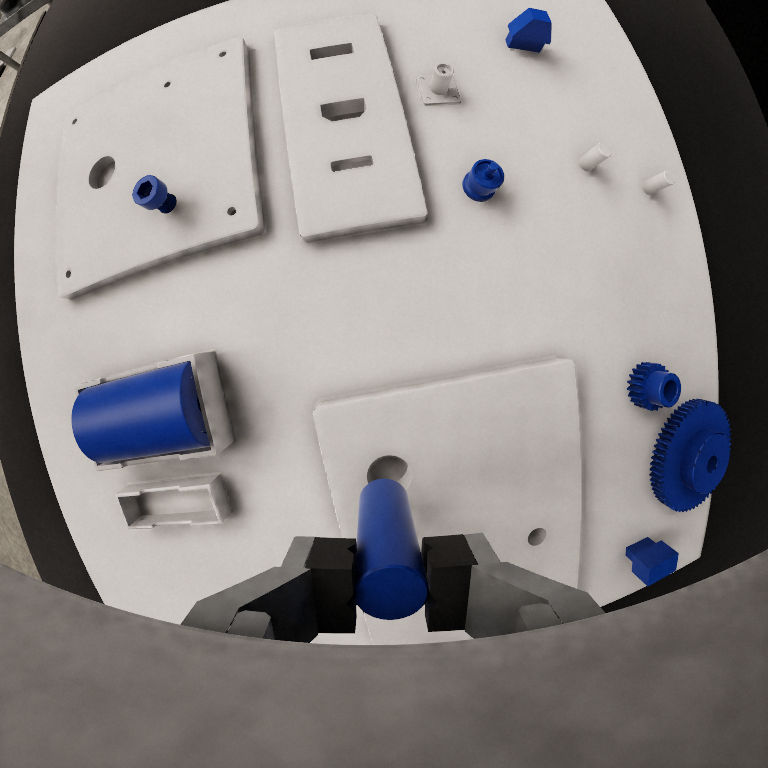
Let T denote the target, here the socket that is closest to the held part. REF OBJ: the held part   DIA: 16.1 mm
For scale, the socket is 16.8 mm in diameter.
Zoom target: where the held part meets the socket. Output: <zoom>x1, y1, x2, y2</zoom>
<zoom>290, 420, 470, 600</zoom>
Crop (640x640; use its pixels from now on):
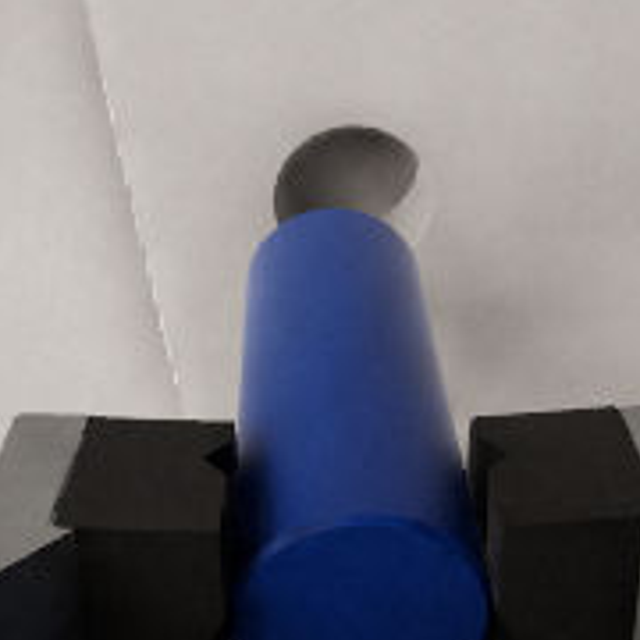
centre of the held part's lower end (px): (333, 285)
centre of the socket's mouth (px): (353, 201)
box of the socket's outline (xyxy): [274, 127, 431, 271]
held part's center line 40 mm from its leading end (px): (354, 538)
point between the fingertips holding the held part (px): (352, 496)
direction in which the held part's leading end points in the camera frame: [-0.04, -0.13, 0.99]
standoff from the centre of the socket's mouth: 21.0 mm
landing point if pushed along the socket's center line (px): (326, 204)
